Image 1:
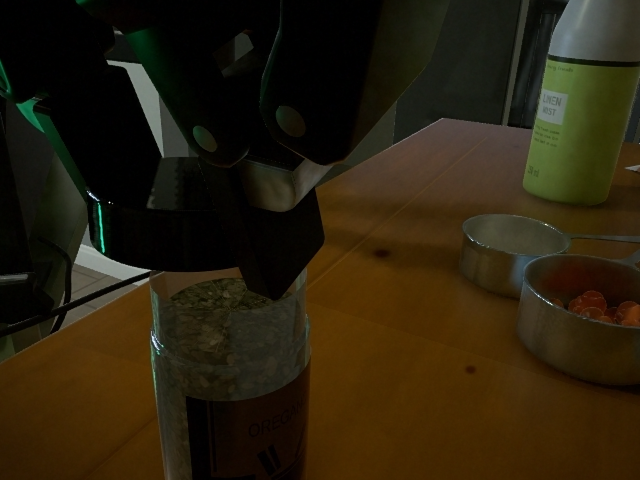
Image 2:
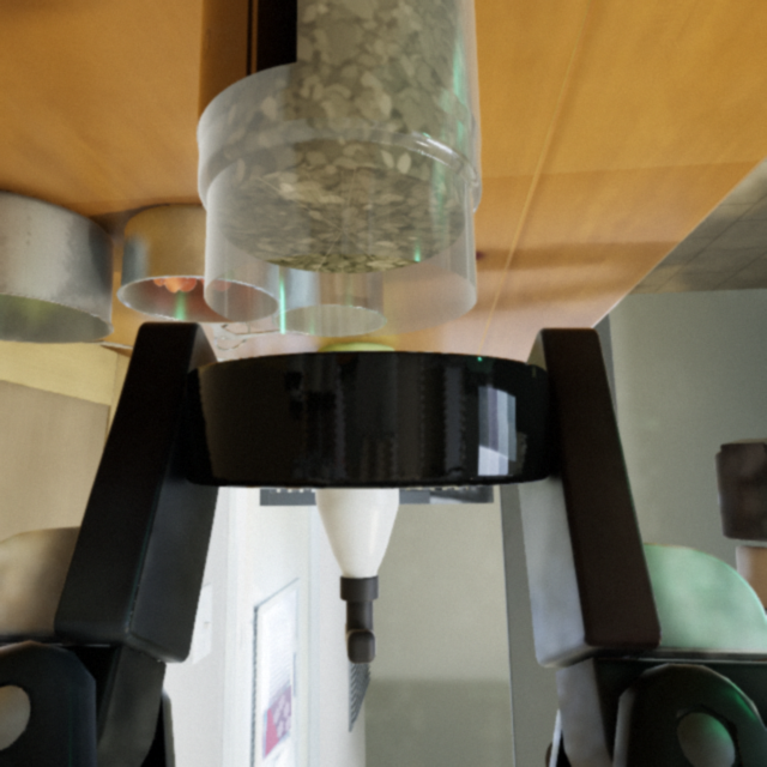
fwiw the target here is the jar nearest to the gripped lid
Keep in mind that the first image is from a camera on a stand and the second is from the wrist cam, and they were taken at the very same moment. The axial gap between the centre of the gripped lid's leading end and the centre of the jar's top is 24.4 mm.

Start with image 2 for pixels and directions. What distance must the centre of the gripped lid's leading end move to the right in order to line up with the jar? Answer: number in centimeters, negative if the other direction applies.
-0.35

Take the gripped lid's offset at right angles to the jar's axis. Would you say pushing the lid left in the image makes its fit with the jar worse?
No

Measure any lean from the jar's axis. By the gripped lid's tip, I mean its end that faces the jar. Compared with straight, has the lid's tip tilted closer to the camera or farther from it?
Closer to the camera.

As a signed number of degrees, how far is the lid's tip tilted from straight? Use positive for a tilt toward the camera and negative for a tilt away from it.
+3°

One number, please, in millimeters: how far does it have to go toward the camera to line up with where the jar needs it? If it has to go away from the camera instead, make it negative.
-8.2 mm

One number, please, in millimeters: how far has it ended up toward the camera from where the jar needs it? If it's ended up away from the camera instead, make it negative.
+8.2 mm
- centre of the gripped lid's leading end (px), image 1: (192, 231)
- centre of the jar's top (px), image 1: (231, 310)
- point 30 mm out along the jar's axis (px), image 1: (227, 203)
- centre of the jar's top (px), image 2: (342, 230)
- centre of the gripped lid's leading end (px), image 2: (368, 379)
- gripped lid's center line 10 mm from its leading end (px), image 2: (369, 456)
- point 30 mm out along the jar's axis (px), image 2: (343, 428)
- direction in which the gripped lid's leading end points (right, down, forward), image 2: [-0.01, -0.99, 0.12]
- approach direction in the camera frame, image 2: [-0.02, -0.99, 0.17]
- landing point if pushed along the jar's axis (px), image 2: (366, 205)
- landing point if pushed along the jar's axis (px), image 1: (198, 319)
